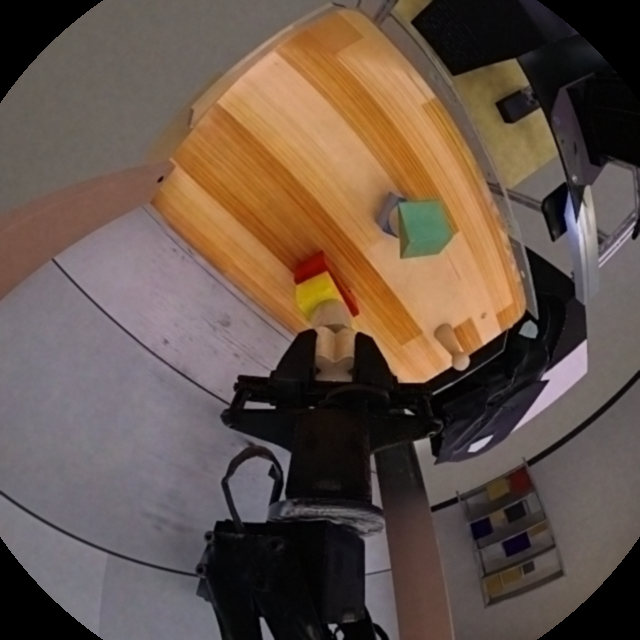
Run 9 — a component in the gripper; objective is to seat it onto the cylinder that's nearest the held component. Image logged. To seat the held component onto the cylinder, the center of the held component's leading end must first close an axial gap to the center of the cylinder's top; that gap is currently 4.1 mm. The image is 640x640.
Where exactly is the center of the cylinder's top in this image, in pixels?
(334, 340)
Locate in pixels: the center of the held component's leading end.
(335, 342)
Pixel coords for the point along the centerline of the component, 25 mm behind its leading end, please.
(334, 371)
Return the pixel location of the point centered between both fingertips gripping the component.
(335, 346)
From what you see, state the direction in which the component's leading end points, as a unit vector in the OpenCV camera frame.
[0.07, -0.60, 0.80]
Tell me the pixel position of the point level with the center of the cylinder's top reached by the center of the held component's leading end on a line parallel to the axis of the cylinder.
(334, 338)
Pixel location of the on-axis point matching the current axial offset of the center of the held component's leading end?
(334, 344)
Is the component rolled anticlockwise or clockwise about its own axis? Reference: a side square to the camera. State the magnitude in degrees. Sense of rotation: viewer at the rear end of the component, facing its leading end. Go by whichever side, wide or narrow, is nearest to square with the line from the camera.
0°
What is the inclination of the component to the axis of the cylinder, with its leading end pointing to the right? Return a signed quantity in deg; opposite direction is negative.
7
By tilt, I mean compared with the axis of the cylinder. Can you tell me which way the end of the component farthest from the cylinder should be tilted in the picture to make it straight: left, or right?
Right
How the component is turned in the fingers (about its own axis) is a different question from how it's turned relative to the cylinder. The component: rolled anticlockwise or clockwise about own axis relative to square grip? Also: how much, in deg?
anticlockwise, 1°
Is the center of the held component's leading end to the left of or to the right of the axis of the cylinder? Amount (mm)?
right, 1 mm
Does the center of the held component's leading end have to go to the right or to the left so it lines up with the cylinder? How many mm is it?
left, 1 mm
